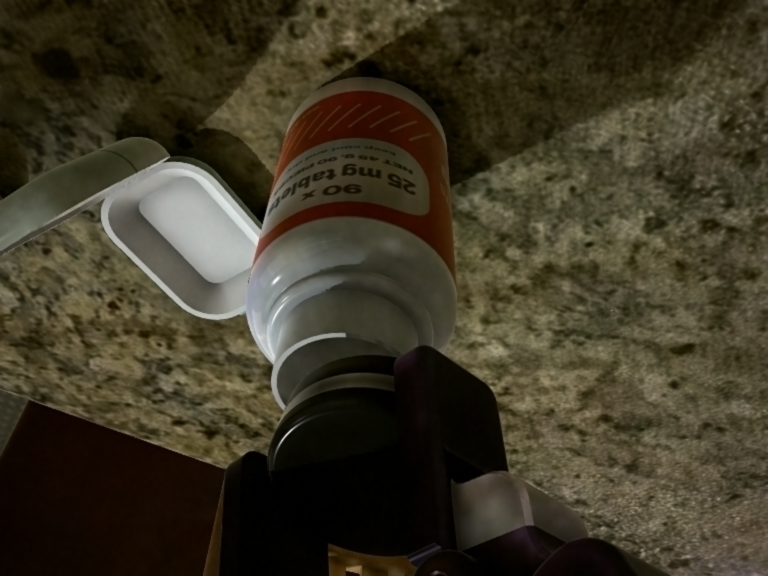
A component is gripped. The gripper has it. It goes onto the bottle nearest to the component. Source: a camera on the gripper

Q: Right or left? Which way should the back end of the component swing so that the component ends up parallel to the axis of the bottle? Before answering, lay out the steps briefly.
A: Leading end at [383, 434]
10 mm back along its center line: [374, 470]
If it were straight, that would be at [382, 475]
The difference has a component of 7.8 px left
At about 5.32 px/mm, that's 7.8 / 5.32 = 1.5 mm
Its back end leans asin(1.5 / 10) = 9° that way, so its leading end points right
Final answer: Right
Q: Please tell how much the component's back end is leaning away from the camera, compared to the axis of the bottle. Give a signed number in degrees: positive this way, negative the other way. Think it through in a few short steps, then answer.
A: Leading end at [383, 434]
10 mm back along its center line: [374, 470]
If it were straight, that would be at [382, 475]
The difference has a component of 3.5 px toward the camera
At about 3.37 px/mm, that's 3.5 / 3.37 = 1.0 mm
Its back end leans asin(1.0 / 10) = 6° that way, so its leading end points away from the camera
Final answer: -6
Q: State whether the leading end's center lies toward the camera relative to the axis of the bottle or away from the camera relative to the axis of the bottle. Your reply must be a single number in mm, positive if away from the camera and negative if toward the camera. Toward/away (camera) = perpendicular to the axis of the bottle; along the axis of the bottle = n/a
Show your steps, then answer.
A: Leading end at [383, 434], bottle at [345, 387]
Gap along the axis ≈ 14.9 mm
Pushed straight on, it lands at [385, 380]
Its miss has a component of 9.8 px toward the camera
Scale that way ≈ 3.29 px/mm
Offset = 9.8 / 3.29 = 3.0 mm
Final answer: -3.0
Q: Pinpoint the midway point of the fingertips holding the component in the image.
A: [353, 420]
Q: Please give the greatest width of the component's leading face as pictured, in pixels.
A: 202 px
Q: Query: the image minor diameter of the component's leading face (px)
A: 148 px
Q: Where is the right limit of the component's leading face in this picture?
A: [484, 450]
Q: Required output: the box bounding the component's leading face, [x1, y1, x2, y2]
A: [286, 352, 485, 505]
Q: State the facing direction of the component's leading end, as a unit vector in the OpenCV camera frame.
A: [0.17, -0.53, 0.83]
